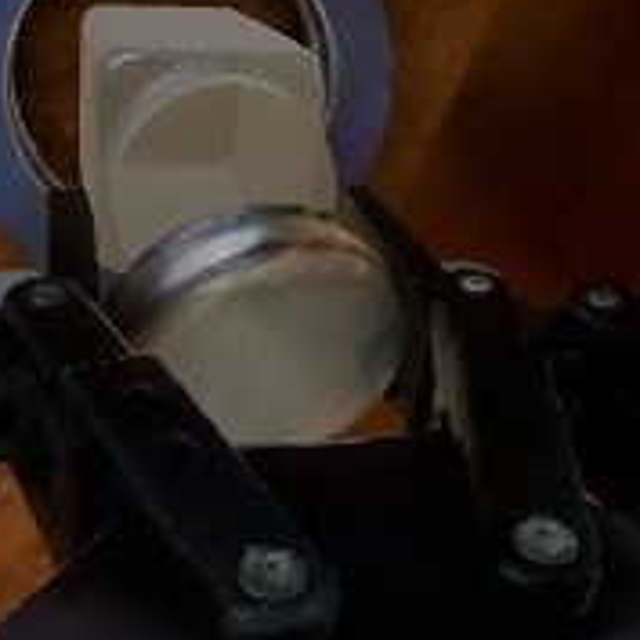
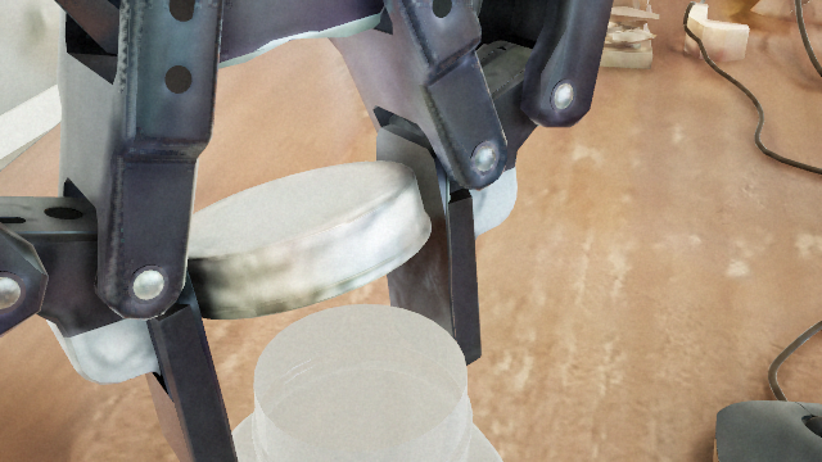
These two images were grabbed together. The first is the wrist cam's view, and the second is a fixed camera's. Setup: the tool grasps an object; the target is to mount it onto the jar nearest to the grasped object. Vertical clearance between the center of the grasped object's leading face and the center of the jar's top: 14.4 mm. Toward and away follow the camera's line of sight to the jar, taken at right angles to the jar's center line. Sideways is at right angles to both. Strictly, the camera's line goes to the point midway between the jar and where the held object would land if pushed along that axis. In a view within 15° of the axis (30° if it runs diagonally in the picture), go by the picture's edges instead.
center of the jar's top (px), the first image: (227, 197)
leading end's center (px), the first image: (246, 323)
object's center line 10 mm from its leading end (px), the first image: (260, 371)
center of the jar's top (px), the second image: (361, 369)
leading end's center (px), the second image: (305, 260)
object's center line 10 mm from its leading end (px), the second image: (289, 206)
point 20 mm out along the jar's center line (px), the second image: (357, 274)
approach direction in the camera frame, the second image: [0.00, 0.84, 0.55]
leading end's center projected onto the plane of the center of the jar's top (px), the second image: (310, 325)
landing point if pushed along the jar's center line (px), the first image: (230, 288)
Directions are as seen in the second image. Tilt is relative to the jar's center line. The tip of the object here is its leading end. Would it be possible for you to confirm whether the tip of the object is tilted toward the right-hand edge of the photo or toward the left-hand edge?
It is tilted toward the right-hand edge.
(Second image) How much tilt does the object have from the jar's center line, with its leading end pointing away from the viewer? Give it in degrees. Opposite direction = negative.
-16
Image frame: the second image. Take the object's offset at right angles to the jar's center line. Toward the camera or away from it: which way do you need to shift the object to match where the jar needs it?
Toward
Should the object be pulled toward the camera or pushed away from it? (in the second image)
pulled
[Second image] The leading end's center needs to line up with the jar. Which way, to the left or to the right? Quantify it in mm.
8.3 mm right
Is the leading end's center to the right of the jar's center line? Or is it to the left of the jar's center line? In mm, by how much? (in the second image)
8.3 mm left
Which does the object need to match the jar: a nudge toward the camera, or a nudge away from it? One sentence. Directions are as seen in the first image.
It needs a nudge toward the camera.
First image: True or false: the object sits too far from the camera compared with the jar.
True
